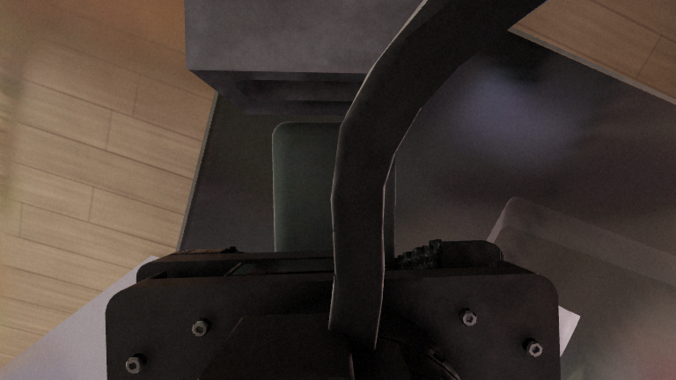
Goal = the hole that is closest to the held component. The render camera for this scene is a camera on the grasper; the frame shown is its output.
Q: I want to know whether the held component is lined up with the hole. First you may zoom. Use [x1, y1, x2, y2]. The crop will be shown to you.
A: [180, 0, 550, 370]
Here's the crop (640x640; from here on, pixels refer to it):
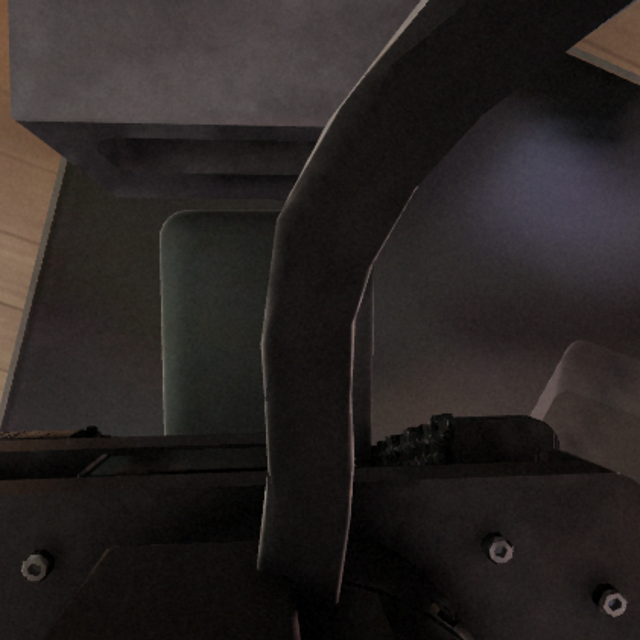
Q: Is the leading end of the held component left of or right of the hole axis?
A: right
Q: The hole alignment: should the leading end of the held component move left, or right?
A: left
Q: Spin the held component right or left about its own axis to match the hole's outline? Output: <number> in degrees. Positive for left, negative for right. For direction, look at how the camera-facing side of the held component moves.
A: -1
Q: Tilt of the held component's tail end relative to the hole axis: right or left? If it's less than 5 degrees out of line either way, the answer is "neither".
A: neither
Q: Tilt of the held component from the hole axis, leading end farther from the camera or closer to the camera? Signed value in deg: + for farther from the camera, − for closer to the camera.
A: -1
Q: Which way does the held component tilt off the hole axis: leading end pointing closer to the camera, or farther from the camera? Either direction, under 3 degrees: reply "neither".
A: neither
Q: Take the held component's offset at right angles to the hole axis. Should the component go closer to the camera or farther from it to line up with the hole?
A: Closer
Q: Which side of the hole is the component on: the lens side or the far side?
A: the far side
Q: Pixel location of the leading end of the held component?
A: (267, 213)
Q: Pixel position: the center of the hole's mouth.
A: (223, 158)
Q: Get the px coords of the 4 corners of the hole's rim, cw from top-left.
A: (83, 137), (351, 142), (331, 175), (119, 172)
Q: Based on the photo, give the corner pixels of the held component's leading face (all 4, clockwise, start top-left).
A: (170, 207), (364, 207), (351, 218), (182, 218)
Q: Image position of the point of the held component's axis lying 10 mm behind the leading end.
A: (267, 244)
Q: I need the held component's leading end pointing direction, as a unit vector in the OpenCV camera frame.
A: [0.00, -1.00, -0.08]
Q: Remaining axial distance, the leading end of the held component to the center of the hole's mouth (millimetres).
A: 13.7 mm
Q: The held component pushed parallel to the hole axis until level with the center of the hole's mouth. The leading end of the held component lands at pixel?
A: (267, 170)
